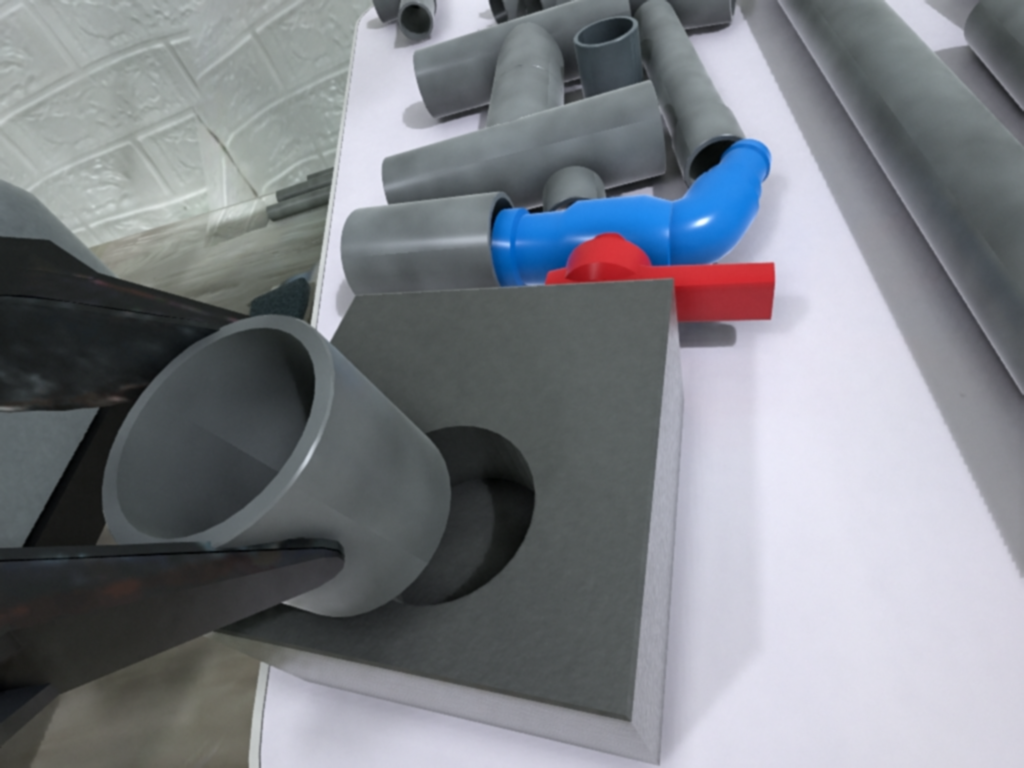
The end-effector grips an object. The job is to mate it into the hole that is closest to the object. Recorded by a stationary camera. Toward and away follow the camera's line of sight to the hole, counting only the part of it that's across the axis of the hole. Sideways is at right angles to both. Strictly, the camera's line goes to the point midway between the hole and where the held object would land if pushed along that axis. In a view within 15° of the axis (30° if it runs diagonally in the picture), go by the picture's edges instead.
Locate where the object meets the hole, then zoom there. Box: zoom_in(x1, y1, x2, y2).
zoom_in(100, 218, 650, 768)
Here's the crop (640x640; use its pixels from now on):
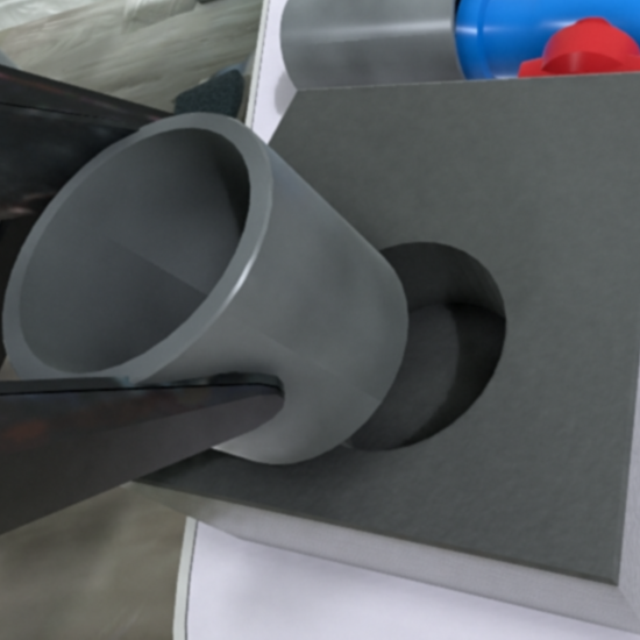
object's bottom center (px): (303, 342)

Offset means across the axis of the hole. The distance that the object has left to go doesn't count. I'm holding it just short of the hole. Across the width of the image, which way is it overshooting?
To the left.

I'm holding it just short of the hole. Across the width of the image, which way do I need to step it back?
To the right.
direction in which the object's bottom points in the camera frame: [0.33, 0.50, 0.80]
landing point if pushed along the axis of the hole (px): (321, 359)
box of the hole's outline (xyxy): [292, 241, 505, 451]

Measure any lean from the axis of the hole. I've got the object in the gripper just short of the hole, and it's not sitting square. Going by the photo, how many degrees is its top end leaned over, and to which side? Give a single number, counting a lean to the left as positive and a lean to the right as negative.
7°
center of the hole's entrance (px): (396, 335)
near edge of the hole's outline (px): (468, 409)

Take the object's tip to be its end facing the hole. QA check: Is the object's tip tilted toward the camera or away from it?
The tip is tilted 3° away from the camera.

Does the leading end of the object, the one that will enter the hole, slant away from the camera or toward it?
away
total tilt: 8°
